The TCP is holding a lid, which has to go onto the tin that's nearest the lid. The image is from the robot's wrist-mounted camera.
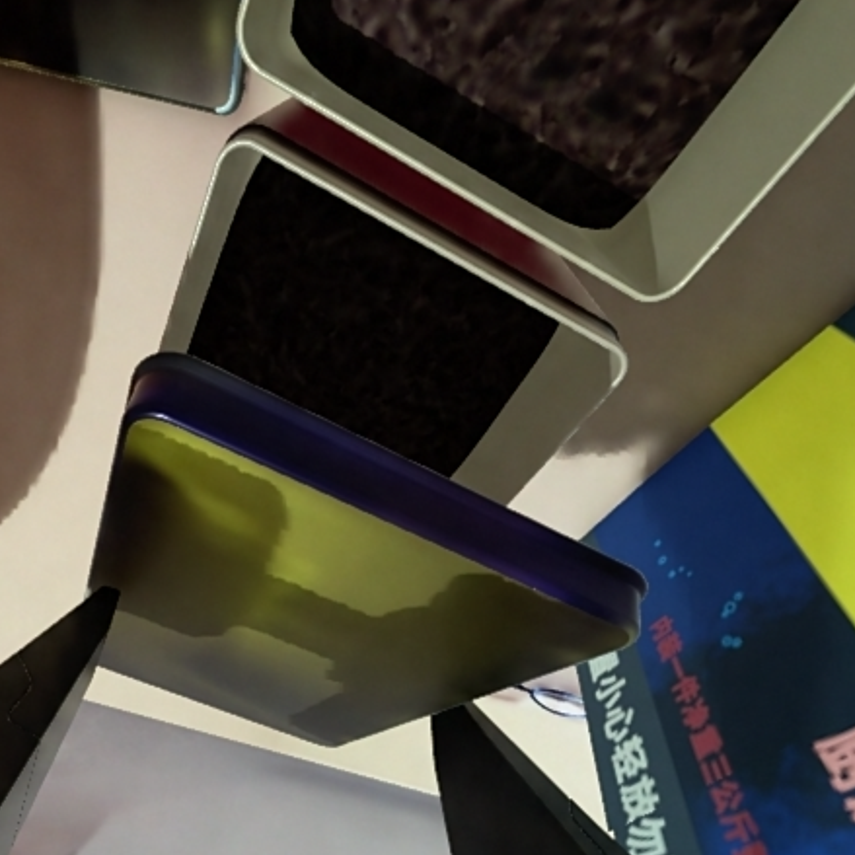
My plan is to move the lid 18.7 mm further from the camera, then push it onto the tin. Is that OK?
Not yet. That move goes the wrong way. Tilt the lid's tail end 4° to the right and 18° nearer to the camera, pivoting on its leading end. Move the lid 18.7 mm nearer to the camera. Then guide it straight on.

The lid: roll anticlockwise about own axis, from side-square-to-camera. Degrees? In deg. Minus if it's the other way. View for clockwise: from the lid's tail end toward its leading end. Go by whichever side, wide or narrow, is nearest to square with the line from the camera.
-15

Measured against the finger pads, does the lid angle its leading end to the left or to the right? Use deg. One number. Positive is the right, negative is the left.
5
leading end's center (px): [284, 610]
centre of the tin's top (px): [305, 492]
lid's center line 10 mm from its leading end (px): [274, 647]
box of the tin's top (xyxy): [87, 119, 645, 684]
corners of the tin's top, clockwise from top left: [225, 119], [645, 358], [346, 684], [87, 579]
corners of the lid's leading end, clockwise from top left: [144, 326], [671, 581], [339, 722], [79, 626]
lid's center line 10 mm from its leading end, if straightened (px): [279, 640]
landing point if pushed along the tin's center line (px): [295, 549]
